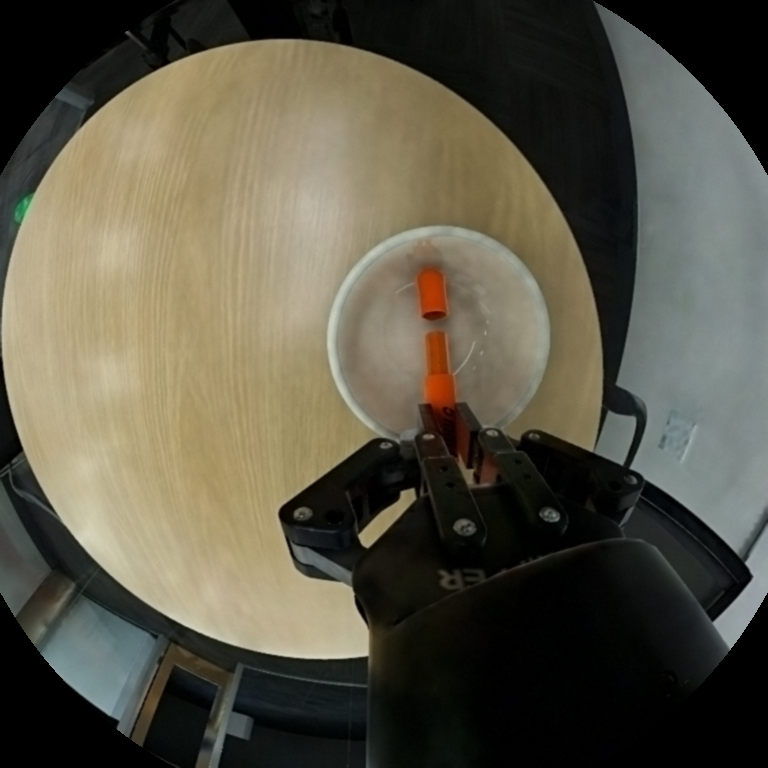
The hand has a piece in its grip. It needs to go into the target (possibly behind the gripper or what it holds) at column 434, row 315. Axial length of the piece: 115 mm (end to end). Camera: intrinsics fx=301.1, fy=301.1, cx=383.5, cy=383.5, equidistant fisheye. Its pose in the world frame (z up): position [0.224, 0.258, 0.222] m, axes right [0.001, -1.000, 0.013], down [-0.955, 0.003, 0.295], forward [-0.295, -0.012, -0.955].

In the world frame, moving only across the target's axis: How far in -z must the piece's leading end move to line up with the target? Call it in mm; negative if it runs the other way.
-0.5
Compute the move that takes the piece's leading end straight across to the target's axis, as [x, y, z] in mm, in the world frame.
[0.3, -0.2, 0.5]
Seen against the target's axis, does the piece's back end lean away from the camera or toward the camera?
Toward
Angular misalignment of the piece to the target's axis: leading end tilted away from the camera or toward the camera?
Away
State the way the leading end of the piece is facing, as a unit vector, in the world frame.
[0.86, 0.02, -0.51]
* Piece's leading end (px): [436, 335]
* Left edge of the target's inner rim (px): [422, 316]
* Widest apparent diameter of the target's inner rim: 24 px
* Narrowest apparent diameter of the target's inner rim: 9 px
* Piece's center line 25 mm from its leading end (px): [439, 374]
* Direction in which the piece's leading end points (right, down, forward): [-0.02, -0.97, 0.24]
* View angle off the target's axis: 68°
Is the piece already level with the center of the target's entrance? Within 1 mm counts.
No
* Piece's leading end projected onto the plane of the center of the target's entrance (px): [434, 315]
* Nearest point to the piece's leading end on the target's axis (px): [436, 335]
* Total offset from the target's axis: 0.6 mm
